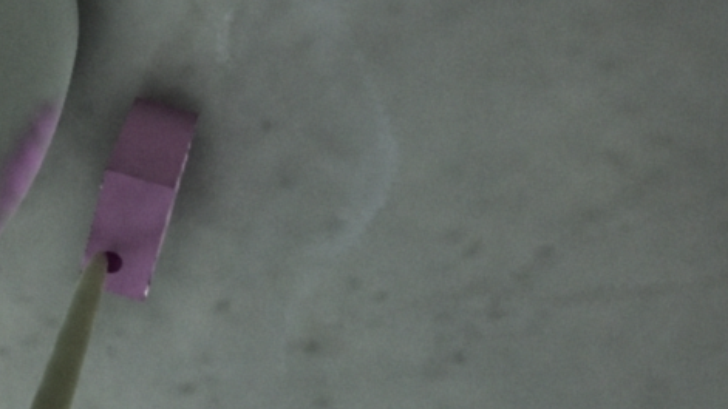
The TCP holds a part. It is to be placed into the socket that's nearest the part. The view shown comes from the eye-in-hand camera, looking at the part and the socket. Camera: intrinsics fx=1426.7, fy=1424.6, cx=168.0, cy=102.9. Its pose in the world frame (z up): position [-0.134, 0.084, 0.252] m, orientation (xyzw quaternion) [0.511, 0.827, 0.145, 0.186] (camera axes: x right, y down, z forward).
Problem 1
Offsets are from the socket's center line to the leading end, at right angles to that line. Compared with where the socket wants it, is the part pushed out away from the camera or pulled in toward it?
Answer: Pulled in
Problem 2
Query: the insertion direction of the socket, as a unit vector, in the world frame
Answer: [0.00, 0.00, -1.00]
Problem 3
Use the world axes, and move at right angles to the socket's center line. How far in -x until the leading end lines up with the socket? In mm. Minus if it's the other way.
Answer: -1.8
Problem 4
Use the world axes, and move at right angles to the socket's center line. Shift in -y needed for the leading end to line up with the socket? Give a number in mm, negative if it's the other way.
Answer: -2.5
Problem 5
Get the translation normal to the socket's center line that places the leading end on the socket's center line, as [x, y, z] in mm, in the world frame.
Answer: [1.8, 2.5, 0.0]
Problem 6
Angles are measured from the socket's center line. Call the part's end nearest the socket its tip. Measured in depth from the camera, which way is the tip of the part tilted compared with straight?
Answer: Away from the camera
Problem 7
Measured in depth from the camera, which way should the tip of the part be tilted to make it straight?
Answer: Toward the camera
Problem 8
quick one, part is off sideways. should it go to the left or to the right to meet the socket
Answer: to the right
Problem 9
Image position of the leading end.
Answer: x=100, y=255
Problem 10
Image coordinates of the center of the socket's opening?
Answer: x=110, y=262
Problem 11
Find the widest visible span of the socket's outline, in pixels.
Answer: 26
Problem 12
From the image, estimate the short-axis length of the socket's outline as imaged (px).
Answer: 21
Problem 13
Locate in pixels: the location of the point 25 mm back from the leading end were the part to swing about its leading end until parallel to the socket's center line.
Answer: x=74, y=323
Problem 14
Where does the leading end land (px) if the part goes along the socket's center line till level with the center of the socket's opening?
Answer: x=102, y=250
